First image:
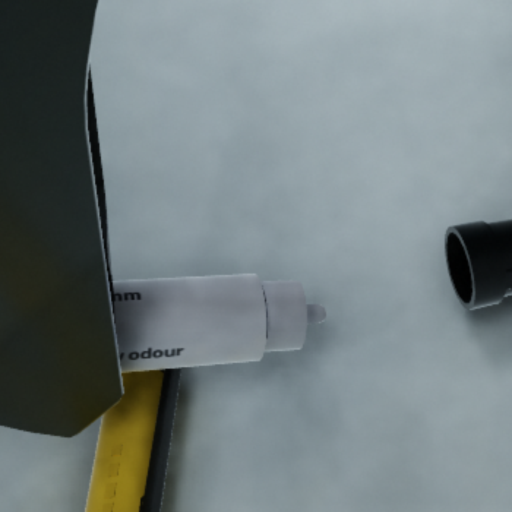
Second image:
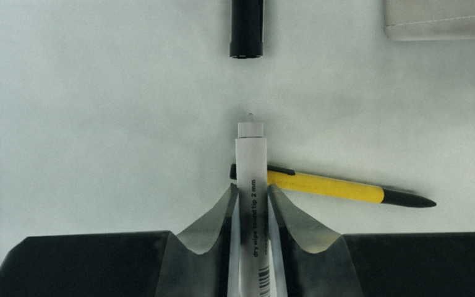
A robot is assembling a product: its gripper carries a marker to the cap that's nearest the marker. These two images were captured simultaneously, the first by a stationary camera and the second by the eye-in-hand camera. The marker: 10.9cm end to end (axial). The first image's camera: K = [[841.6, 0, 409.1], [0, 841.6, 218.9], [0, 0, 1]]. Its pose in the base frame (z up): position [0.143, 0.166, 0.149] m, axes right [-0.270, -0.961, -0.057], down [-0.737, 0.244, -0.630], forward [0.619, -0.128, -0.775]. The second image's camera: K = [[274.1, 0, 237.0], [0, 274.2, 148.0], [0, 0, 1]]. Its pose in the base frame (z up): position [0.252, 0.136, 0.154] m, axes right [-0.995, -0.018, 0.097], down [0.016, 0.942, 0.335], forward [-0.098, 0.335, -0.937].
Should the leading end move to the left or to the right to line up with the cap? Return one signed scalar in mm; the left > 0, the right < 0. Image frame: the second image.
1.5

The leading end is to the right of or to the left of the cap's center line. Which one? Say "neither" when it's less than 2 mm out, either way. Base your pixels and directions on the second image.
neither

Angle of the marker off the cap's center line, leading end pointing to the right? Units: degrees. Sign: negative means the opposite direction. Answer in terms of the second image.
-1

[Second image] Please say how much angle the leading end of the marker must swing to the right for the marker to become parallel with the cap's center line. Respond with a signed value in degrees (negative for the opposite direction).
1

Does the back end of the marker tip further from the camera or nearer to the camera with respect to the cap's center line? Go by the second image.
nearer

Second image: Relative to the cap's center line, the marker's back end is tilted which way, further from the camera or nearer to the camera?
nearer

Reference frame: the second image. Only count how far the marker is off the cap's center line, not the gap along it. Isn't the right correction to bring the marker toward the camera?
Yes

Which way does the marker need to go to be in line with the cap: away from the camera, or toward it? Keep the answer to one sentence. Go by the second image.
It needs to go toward the camera.
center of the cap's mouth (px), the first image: (459, 268)
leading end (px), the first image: (326, 313)
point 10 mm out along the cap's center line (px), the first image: (409, 279)
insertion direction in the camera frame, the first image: [0.95, -0.20, 0.23]
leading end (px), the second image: (250, 112)
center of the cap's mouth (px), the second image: (246, 57)
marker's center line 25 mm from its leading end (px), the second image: (252, 161)
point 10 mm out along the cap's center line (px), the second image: (246, 78)
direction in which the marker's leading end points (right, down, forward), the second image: [-0.03, -1.00, 0.01]
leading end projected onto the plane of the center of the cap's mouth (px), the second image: (249, 57)
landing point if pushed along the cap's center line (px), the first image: (461, 281)
